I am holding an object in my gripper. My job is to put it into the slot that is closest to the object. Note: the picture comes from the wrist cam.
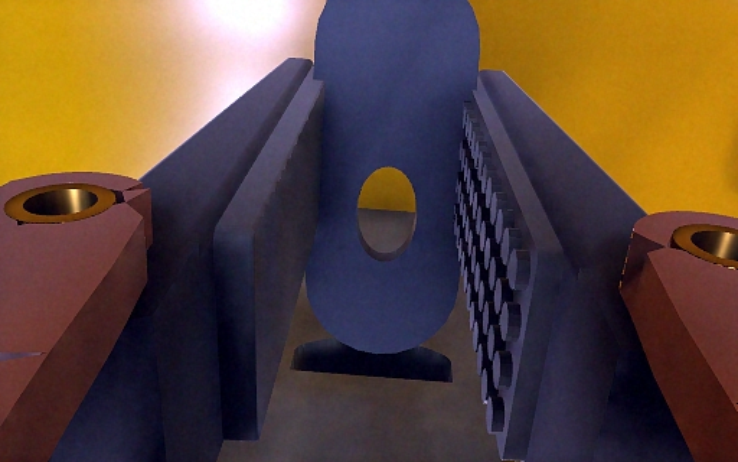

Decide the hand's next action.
Tilt the object's rear end 18 degrees to the near side, pivoting on its leading end. Shift the object 9 mm to the far side. Then slide it straight in.

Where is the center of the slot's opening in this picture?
[372, 355]

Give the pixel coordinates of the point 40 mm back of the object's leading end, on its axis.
[395, 87]

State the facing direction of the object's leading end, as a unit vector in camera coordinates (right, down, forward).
[-0.06, 0.98, 0.18]

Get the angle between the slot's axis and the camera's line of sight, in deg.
52 degrees

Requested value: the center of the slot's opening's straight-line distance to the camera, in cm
12.0 cm

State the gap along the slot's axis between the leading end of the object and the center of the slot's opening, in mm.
9 mm

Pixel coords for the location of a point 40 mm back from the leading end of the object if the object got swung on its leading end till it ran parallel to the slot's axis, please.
[395, 98]

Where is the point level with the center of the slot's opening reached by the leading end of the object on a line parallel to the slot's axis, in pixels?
[374, 392]
